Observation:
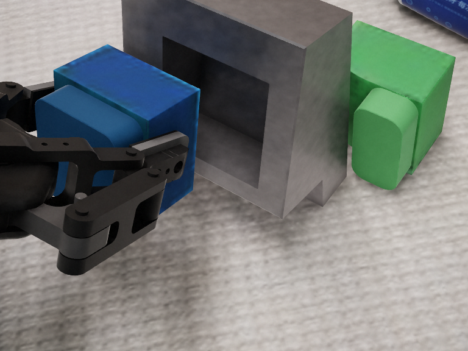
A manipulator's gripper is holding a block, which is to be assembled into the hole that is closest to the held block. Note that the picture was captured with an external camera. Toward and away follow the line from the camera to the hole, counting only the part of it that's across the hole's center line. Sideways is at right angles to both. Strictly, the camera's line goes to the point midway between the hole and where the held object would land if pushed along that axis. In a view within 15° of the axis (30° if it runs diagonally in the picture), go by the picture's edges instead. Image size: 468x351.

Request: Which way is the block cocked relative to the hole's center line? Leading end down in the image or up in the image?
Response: down

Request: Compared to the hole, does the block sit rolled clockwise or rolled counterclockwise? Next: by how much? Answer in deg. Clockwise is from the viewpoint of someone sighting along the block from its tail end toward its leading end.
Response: 0°

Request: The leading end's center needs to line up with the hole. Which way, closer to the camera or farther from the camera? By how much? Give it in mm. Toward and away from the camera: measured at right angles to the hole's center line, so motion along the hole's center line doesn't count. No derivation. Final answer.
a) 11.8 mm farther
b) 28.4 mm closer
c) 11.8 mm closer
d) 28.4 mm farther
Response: b

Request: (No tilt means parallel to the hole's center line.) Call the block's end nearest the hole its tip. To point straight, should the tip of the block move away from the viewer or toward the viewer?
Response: toward
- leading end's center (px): (151, 118)
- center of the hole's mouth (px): (211, 114)
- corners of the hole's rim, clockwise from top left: (162, 35), (269, 83), (258, 189), (162, 139)
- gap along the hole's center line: 11.2 mm
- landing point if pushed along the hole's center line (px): (164, 108)
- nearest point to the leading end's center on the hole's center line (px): (197, 124)
